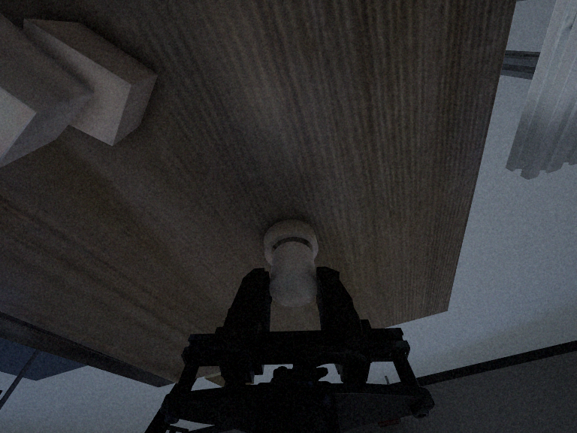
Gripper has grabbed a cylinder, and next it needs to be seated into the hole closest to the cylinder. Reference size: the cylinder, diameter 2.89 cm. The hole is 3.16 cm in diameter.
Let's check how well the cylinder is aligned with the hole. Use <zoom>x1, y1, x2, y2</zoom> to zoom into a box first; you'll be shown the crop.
<zoom>240, 220, 350, 330</zoom>
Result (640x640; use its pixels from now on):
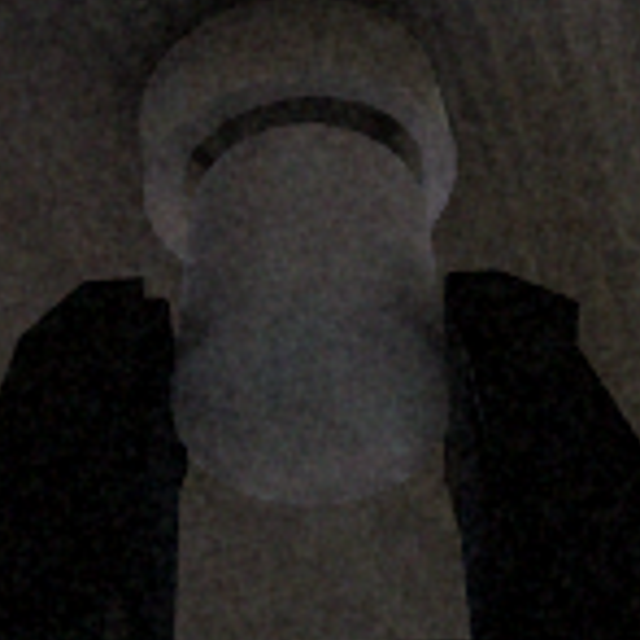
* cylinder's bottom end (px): (308, 223)
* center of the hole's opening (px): (302, 189)
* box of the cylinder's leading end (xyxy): [189, 122, 427, 316]
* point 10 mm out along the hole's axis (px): (312, 250)
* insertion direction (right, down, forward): [-0.11, -0.62, 0.78]
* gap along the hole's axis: 9.7 mm
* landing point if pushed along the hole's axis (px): (298, 165)
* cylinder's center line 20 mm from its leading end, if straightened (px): (331, 363)
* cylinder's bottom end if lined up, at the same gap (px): (312, 247)

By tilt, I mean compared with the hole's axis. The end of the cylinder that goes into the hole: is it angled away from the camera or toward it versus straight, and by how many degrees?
Away from the camera, 13°

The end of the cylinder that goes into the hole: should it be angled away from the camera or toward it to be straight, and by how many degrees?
Toward the camera, 13°

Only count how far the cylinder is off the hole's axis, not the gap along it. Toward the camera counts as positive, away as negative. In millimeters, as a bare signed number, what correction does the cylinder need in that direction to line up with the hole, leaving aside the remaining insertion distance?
-4.6

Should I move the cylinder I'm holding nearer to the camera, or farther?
I should move it farther.

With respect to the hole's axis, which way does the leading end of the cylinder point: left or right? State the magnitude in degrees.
5° right
